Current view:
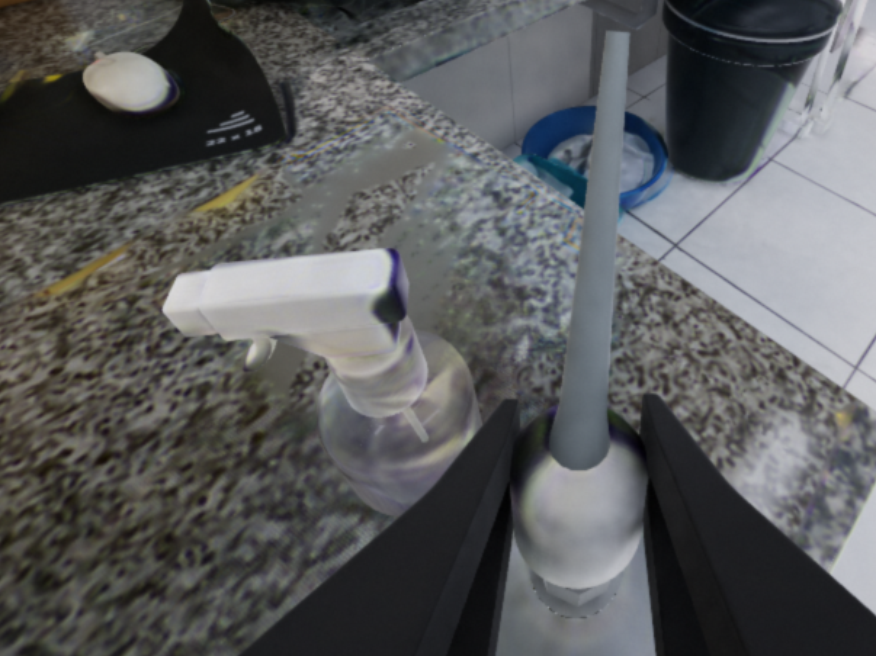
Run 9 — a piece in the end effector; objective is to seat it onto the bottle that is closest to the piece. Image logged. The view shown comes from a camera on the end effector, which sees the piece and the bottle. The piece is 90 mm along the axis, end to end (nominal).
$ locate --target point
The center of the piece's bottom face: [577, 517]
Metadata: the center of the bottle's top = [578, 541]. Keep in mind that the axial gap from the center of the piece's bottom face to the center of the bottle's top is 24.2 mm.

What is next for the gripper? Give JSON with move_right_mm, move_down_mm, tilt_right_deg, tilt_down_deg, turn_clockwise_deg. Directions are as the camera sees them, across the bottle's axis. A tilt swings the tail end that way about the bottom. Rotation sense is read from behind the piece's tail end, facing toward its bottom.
{"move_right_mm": 0.8, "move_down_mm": -1.6, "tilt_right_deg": 1, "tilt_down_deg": 14, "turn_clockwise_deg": 0}
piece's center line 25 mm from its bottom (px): [579, 435]
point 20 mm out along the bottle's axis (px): [580, 514]
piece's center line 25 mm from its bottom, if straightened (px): [581, 472]
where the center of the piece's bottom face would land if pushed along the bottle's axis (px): [574, 549]
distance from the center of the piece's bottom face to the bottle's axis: 2 mm
